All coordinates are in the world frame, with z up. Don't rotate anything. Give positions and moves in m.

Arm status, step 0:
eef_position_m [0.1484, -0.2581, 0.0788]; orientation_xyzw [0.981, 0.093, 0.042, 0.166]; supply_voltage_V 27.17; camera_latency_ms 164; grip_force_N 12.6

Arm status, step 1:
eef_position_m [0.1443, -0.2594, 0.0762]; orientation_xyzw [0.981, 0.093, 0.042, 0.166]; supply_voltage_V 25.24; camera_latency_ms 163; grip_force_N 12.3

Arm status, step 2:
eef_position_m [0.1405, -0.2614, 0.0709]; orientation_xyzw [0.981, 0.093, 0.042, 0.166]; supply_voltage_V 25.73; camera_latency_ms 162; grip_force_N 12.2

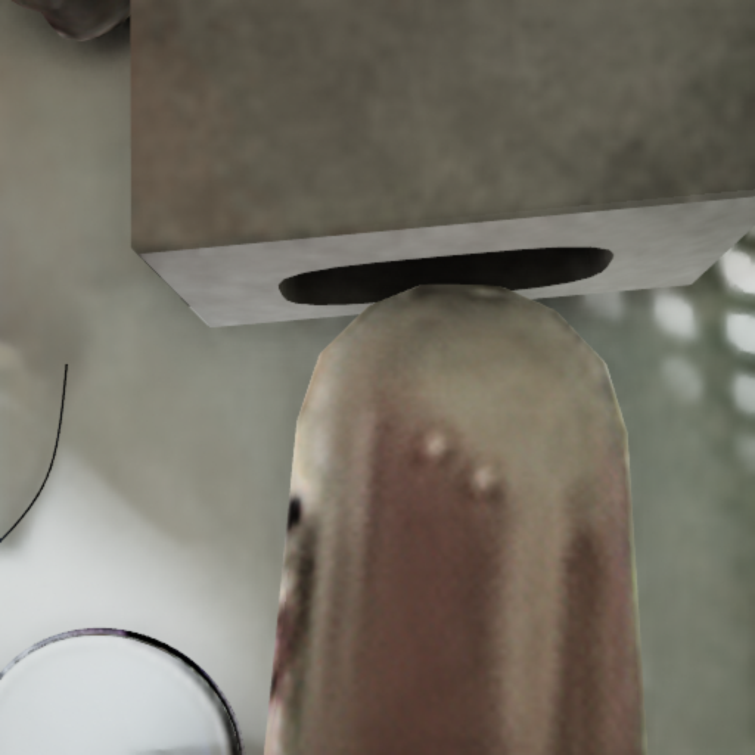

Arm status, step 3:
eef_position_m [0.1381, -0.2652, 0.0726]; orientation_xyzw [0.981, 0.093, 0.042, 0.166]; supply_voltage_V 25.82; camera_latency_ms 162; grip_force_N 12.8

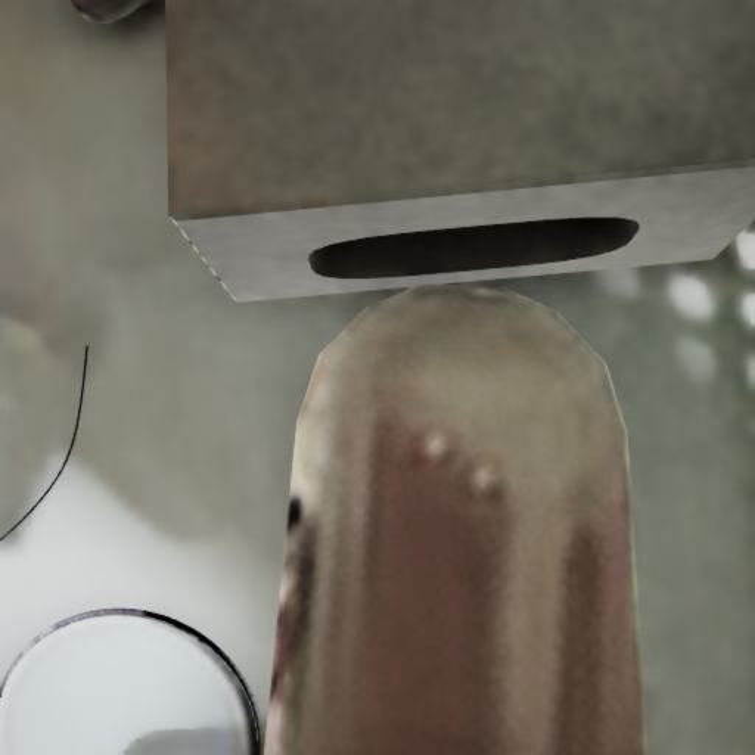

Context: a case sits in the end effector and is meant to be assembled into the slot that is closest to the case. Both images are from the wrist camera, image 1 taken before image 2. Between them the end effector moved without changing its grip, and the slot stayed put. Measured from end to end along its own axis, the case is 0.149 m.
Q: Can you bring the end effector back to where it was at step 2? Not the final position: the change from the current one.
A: [0.0024, 0.0038, -0.0017]
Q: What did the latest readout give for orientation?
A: [0.981, 0.093, 0.042, 0.166]
